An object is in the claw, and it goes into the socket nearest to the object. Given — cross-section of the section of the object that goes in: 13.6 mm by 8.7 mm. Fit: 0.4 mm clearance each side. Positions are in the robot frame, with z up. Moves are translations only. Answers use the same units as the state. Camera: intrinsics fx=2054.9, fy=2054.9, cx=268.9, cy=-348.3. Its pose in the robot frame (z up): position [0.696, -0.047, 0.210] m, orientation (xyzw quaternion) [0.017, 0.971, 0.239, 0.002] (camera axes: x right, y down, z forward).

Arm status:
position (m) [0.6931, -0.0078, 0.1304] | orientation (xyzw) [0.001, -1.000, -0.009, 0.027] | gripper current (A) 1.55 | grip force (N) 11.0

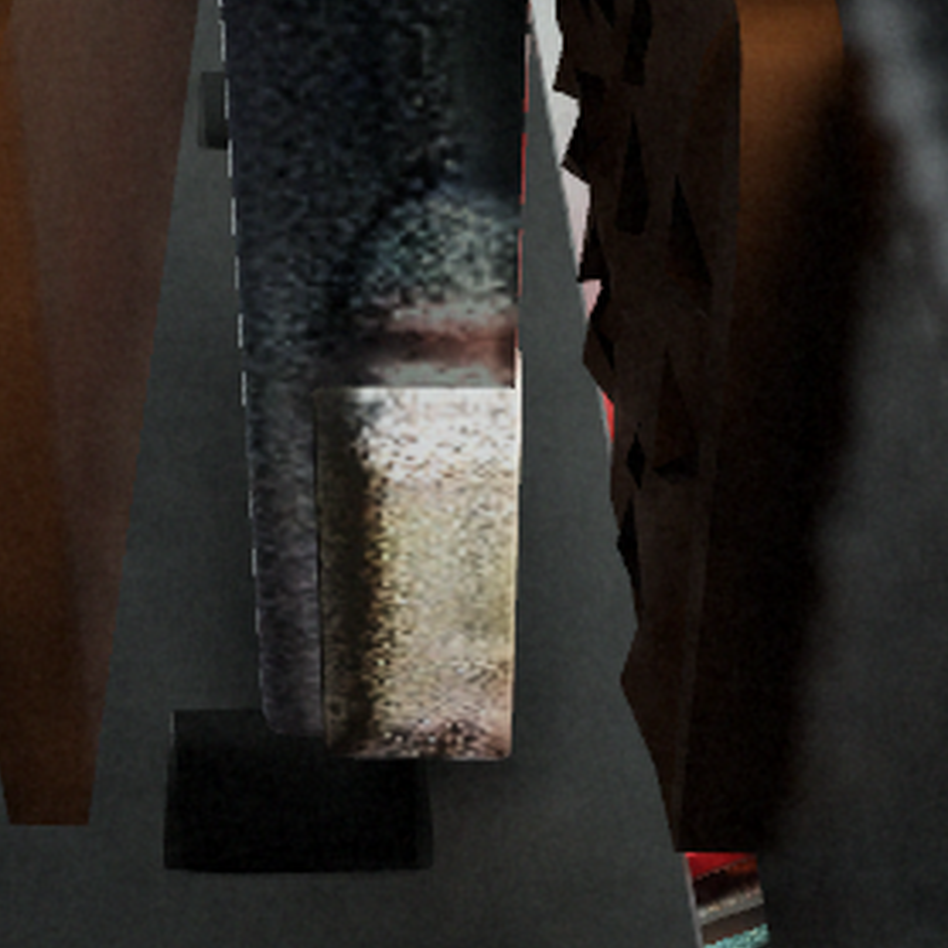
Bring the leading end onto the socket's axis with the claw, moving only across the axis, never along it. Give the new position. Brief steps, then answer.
Now at [0.6931, -0.0078, 0.1304]
Move by [0.0053, 0.0000, 0.0048]
x: 0.6931 + 0.0053 = 0.6984
y: -0.0078 + 0.0000 = -0.0078
z: 0.1304 + 0.0048 = 0.1352
Answer: [0.6984, -0.0078, 0.1352]
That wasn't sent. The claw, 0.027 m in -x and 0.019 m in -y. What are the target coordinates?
[0.6661, -0.0268, 0.1304]
